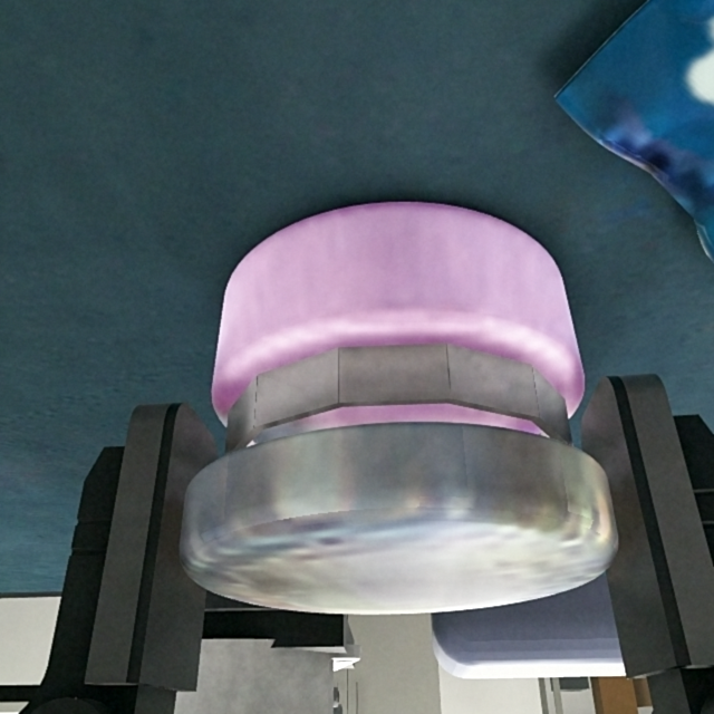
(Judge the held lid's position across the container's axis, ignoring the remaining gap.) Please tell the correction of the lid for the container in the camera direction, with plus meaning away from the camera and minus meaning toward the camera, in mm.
+6.1 mm

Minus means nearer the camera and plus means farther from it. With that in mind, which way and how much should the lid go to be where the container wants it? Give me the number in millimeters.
+6.1 mm
